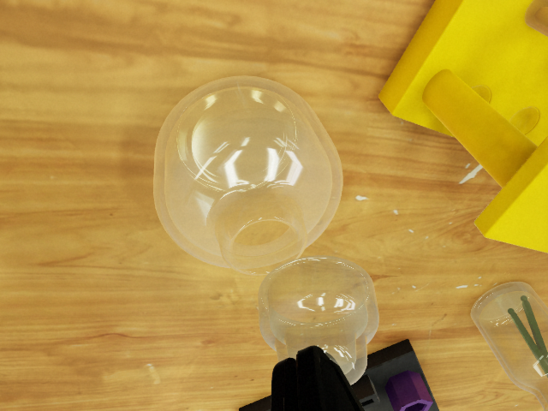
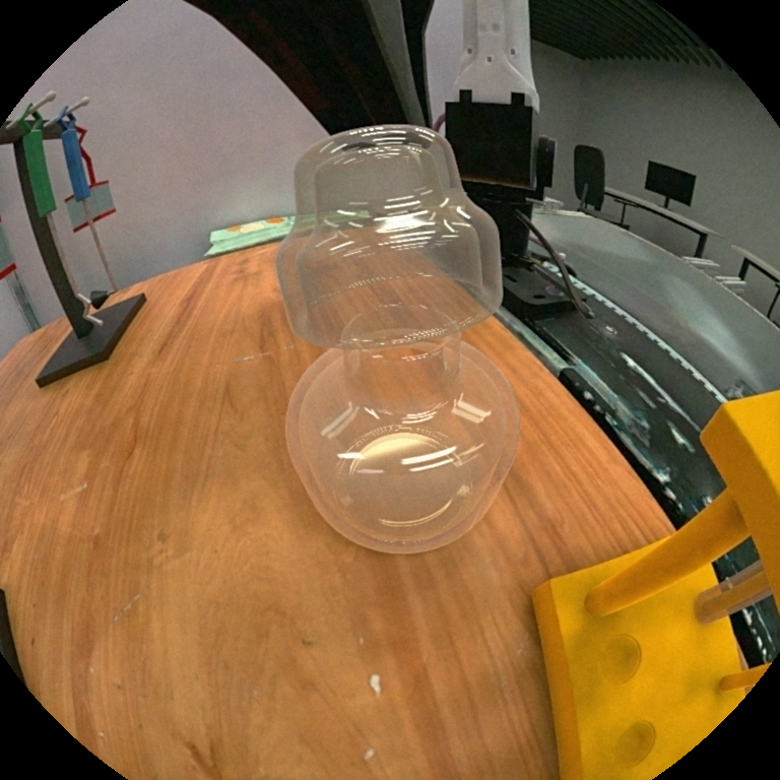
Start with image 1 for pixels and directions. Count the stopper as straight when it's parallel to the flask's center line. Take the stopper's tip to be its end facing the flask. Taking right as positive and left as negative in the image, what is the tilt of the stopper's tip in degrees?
10.6°

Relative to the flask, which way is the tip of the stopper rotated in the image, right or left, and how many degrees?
Right, 10.6 degrees

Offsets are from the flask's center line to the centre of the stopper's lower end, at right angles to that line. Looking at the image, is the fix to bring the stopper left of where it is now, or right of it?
The fix is to bring it left.

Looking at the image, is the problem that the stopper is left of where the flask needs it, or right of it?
It's right of it.

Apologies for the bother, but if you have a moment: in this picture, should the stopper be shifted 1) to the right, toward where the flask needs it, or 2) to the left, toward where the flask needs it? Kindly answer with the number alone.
2

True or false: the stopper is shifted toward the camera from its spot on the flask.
False
